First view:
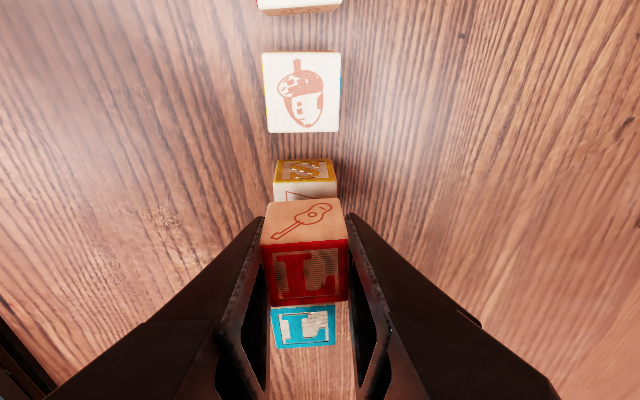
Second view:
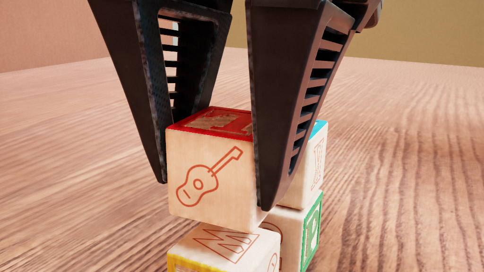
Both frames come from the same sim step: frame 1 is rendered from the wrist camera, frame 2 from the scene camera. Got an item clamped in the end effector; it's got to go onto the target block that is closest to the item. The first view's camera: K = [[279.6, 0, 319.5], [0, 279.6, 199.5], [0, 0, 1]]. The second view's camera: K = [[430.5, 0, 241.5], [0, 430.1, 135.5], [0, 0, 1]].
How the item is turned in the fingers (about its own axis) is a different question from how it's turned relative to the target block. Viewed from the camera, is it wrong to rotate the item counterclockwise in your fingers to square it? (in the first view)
Yes
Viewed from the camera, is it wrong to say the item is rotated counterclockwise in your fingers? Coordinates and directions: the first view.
No
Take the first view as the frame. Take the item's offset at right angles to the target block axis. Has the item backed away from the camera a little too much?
Yes
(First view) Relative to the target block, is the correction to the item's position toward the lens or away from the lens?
Toward the lens
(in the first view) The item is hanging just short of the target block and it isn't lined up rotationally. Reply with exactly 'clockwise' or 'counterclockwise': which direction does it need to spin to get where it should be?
clockwise
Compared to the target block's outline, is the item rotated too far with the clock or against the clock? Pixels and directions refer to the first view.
against
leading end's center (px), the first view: [306, 228]
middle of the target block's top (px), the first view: [305, 209]
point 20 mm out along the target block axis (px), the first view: [306, 234]
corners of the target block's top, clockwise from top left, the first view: [272, 182], [337, 180], [336, 233], [277, 236]
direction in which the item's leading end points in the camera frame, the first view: [-0.06, -0.47, 0.88]
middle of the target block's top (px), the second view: [225, 241]
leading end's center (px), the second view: [229, 204]
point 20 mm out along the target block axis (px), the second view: [226, 188]
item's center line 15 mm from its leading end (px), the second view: [229, 163]
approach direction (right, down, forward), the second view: [-0.02, 0.95, 0.31]
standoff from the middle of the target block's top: 13.2 mm
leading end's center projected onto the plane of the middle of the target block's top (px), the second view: [228, 239]
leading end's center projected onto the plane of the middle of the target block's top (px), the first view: [305, 212]
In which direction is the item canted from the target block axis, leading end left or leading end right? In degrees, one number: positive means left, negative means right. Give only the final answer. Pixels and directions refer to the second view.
-1
